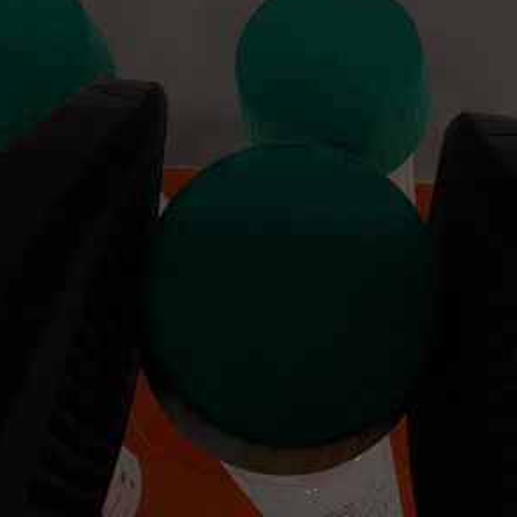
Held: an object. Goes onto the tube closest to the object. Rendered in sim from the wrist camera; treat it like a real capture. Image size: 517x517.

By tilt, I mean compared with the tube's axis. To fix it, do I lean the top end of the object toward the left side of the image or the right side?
Left side

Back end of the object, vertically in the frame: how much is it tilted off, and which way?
5.4°, down

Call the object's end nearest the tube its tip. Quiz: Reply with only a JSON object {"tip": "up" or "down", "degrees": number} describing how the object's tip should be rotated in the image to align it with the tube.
{"tip": "down", "degrees": 5.4}

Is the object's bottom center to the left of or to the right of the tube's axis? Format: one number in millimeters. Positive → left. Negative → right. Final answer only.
-3

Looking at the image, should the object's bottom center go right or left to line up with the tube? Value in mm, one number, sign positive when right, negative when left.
-3
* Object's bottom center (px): (284, 319)
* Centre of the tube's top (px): (290, 400)
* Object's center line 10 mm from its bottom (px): (291, 289)
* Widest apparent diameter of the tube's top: 186 px
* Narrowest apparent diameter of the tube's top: 177 px
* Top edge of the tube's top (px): (290, 310)
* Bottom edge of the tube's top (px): (291, 497)
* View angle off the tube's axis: 14.2 degrees
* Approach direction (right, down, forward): [0.12, 0.50, 0.86]
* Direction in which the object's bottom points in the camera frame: [-0.04, 0.42, 0.91]

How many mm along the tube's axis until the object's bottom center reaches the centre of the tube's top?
Hard to tell when looking along the axis: roughly 25 to 38 mm. A look from the side would settle it.
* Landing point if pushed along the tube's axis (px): (318, 403)
